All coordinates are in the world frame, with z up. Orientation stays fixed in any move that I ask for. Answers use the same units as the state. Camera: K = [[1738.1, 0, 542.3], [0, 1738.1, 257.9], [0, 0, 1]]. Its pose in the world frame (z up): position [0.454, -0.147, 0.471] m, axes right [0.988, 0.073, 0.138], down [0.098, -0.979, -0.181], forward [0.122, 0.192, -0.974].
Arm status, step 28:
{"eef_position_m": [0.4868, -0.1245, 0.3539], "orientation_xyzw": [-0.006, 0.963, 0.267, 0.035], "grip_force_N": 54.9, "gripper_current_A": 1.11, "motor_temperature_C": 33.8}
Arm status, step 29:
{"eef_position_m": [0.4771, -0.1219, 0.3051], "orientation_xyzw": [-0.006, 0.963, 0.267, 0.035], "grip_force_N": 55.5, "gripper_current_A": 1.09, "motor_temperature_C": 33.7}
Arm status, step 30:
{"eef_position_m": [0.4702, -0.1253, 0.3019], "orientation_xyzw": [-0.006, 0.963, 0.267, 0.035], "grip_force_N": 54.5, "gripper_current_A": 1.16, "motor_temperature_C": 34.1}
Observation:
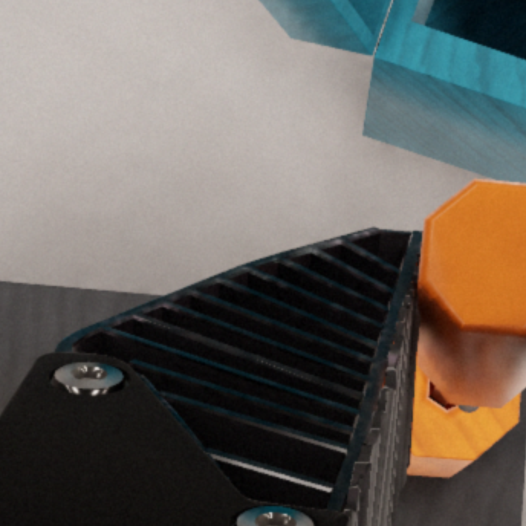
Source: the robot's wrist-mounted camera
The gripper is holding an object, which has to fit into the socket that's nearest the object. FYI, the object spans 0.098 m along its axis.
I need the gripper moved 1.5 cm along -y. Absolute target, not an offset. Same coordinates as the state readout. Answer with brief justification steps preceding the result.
Now at [0.4702, -0.1253, 0.3019]
Move by [0.0000, -0.0150, 0.0000]
x: 0.4702 + 0.0000 = 0.4702
y: -0.1253 - 0.0150 = -0.1403
z: 0.3019 + 0.0000 = 0.3019
Answer: [0.4702, -0.1403, 0.3019]
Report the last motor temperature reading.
34.1 C
